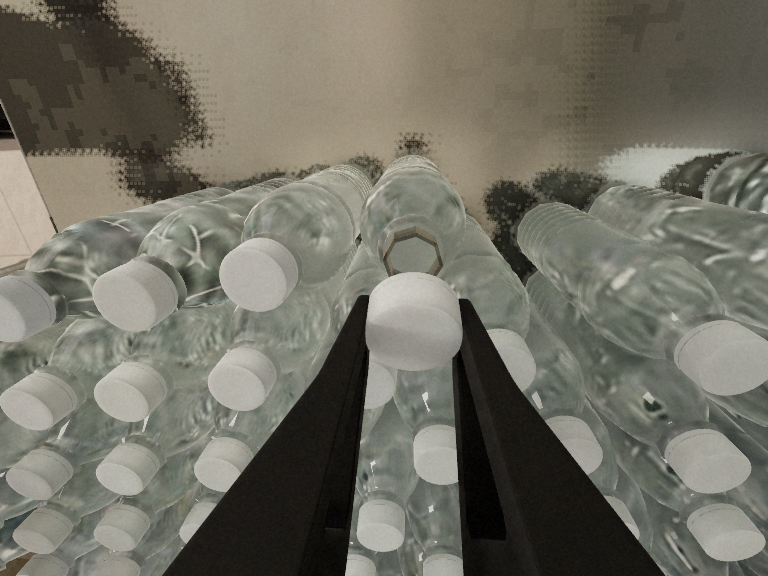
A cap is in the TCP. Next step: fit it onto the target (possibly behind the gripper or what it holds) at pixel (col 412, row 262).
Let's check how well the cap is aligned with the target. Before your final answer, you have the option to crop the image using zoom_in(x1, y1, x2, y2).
zoom_in(320, 220, 500, 400)
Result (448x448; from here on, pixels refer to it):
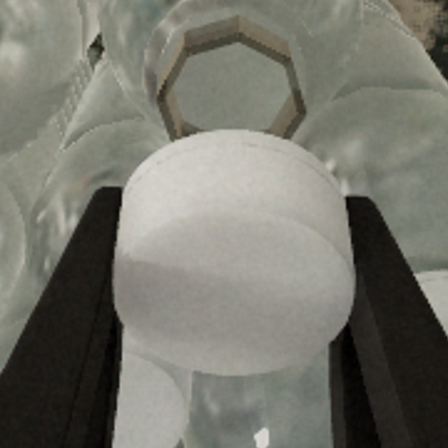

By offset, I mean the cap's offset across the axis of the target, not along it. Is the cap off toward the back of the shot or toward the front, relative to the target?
Toward the back

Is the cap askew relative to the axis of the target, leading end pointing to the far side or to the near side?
Near side

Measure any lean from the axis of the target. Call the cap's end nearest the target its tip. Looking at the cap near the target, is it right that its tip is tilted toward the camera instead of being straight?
Yes
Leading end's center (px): [231, 218]
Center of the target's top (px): [231, 105]
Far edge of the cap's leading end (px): [232, 296]
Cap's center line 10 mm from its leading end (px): [231, 275]
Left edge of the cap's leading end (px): [119, 218]
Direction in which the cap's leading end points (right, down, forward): [0.06, -0.62, 0.78]
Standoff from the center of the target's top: 27.1 mm
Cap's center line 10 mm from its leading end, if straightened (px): [231, 258]
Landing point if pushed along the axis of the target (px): [230, 137]
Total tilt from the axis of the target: 14°
